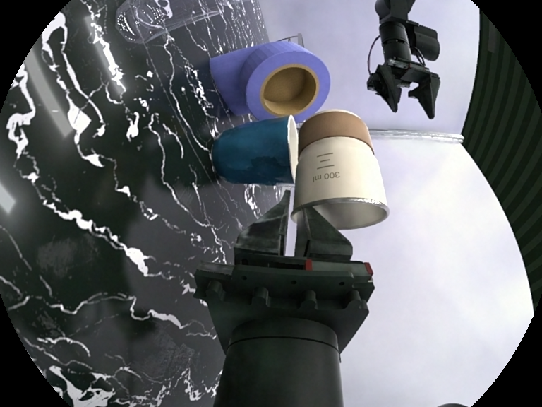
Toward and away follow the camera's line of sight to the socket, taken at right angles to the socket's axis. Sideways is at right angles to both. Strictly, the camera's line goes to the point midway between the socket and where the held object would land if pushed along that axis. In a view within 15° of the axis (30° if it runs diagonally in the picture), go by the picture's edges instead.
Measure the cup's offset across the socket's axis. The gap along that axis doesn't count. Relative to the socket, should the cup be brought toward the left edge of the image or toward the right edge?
It should be brought toward the left edge.

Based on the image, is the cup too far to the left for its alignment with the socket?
No

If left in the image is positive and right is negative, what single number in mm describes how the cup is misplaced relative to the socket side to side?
-10 mm

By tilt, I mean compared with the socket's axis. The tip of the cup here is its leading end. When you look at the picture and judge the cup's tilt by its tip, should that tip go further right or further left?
The tip should go further left.

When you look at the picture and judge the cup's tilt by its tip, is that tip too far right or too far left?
The tip is too far right.

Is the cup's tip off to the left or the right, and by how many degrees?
The right, 22°
